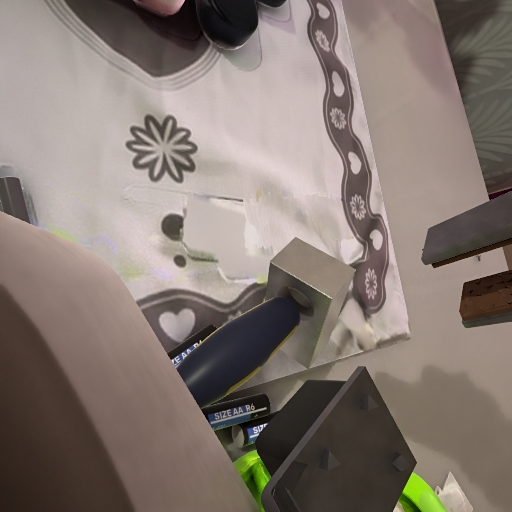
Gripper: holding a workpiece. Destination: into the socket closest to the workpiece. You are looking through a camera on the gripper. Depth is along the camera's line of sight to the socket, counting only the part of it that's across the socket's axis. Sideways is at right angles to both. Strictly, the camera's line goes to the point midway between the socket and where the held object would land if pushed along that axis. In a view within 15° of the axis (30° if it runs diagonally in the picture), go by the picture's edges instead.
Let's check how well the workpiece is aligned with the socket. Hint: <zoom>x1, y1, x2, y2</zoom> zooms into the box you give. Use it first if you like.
<zoom>150, 230, 380, 460</zoom>
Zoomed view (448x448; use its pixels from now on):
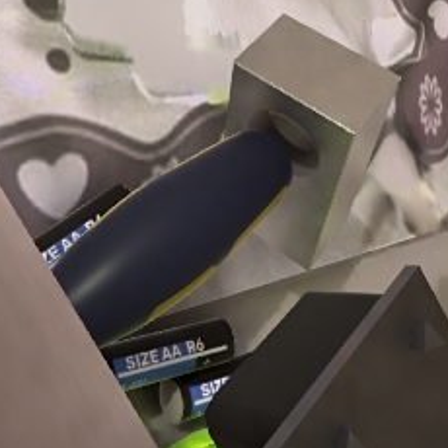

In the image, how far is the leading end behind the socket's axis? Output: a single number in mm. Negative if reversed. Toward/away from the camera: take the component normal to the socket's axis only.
4.5

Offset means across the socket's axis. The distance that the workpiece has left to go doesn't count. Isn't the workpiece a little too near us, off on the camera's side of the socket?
No

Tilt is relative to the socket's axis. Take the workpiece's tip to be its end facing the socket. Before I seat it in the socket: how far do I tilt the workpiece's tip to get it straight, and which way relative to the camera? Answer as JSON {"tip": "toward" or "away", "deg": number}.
{"tip": "toward", "deg": 2}

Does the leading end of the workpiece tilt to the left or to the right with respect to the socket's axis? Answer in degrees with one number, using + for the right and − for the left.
9

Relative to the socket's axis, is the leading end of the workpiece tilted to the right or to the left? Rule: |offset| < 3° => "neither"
right
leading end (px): (270, 156)
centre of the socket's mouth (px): (282, 143)
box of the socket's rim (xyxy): [248, 109, 319, 176]
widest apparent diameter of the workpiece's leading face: 68 px
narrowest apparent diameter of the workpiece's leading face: 37 px
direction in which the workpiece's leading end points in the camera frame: [0.70, -0.43, 0.57]
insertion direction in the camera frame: [0.61, -0.55, 0.58]
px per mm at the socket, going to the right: 3.4
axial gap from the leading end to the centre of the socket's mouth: 3.3 mm
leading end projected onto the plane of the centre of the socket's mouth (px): (276, 149)
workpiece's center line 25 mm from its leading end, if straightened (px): (219, 213)
